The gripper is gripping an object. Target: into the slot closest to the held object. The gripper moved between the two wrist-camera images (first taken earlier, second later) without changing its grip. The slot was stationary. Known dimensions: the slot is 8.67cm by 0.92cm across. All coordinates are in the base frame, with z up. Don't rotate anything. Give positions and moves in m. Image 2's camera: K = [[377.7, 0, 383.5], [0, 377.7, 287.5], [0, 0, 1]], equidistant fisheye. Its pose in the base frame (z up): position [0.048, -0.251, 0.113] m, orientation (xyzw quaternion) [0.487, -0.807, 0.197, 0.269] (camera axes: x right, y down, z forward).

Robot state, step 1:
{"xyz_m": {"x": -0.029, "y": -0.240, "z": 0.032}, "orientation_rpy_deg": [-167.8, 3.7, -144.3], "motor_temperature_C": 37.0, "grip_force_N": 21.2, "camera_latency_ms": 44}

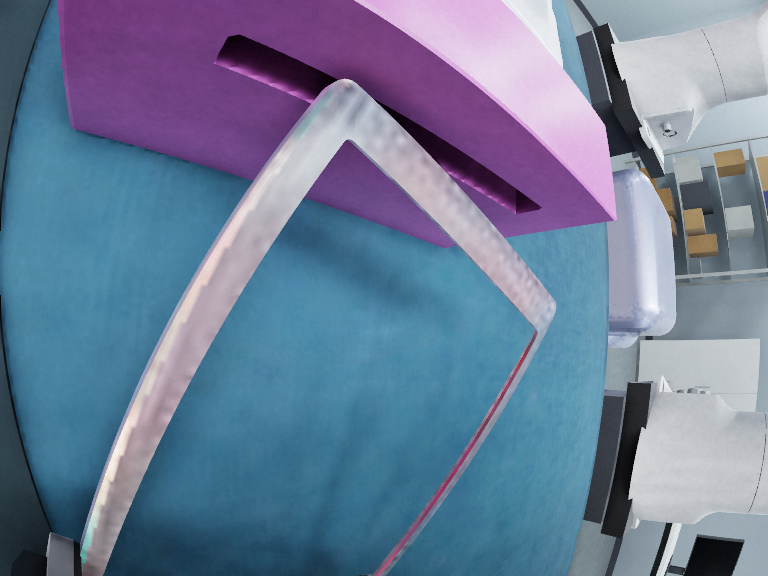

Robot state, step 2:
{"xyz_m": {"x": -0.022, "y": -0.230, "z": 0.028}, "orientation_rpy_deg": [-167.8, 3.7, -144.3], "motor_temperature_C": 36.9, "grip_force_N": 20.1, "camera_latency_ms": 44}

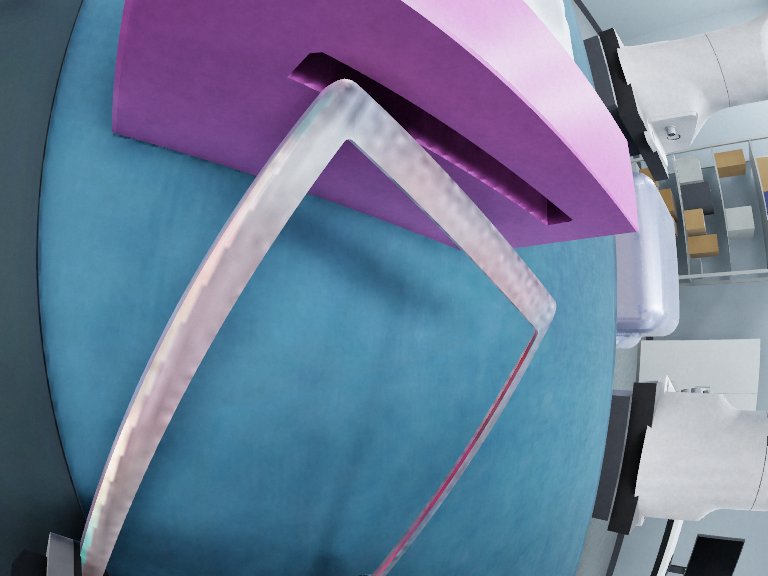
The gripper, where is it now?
{"x": -0.022, "y": -0.230, "z": 0.028}
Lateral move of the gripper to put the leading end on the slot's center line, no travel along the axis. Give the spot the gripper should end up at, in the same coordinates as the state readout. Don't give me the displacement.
{"x": -0.021, "y": -0.229, "z": 0.027}
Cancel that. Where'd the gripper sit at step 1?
{"x": -0.029, "y": -0.240, "z": 0.032}
